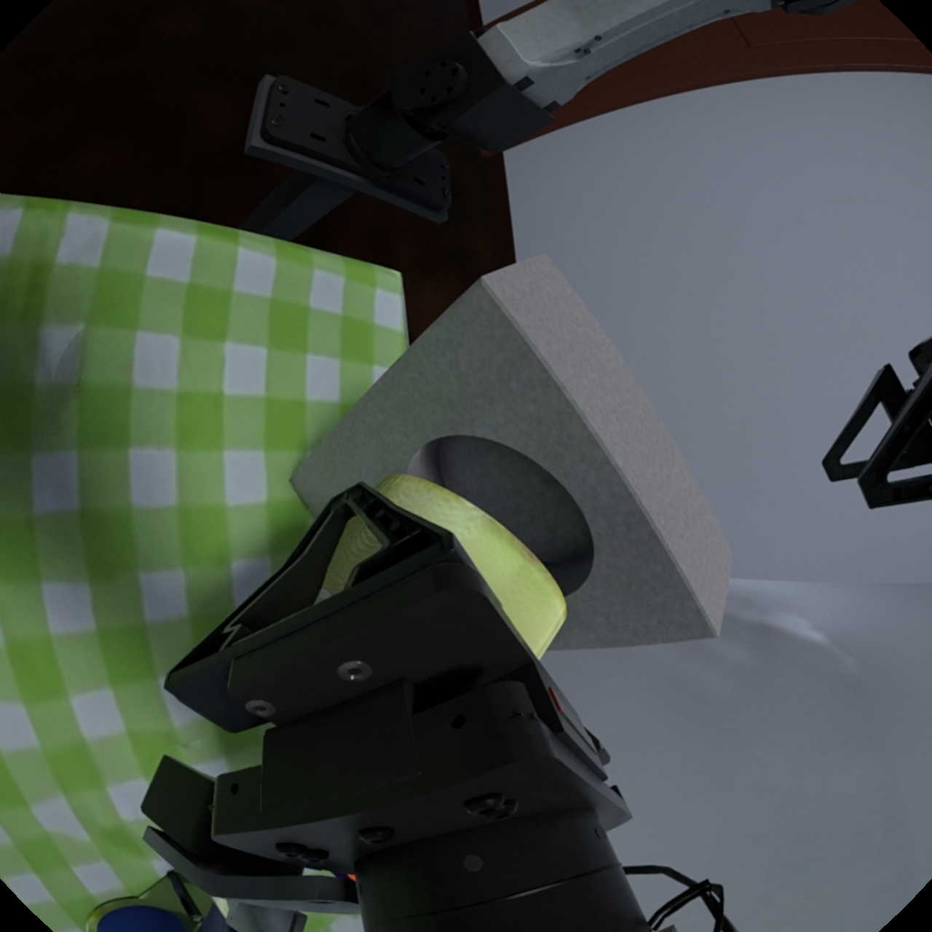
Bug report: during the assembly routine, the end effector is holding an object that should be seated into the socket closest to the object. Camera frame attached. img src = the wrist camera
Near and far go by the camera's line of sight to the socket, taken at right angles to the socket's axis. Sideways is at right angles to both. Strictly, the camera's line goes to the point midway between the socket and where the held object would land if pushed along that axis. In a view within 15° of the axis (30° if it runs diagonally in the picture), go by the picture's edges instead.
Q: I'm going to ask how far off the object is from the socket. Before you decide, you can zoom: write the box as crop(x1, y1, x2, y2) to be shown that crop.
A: crop(320, 340, 760, 780)
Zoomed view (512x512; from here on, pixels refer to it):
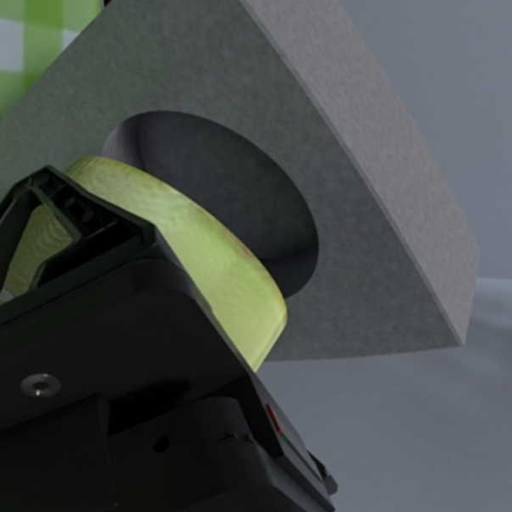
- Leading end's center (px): (169, 254)

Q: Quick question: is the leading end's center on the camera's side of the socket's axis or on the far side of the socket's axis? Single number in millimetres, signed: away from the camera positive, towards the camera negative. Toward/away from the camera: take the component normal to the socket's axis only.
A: -5

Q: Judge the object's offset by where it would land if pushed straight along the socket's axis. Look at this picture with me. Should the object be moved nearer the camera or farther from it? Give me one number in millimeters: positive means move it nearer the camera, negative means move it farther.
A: -5 mm
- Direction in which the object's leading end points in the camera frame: [0.58, -0.66, 0.48]
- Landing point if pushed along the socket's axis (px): (203, 210)
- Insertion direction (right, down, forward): [0.52, -0.54, 0.66]

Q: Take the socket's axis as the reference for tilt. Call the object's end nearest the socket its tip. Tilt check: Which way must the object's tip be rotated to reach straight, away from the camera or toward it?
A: The tip must be rotated 12.8° away from the camera.
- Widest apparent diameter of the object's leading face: 268 px
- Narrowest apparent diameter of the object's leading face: 92 px
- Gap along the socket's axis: 22 mm
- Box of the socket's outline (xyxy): [101, 111, 319, 303]
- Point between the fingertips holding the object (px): (108, 280)
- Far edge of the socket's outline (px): (162, 268)
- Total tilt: 12.8°
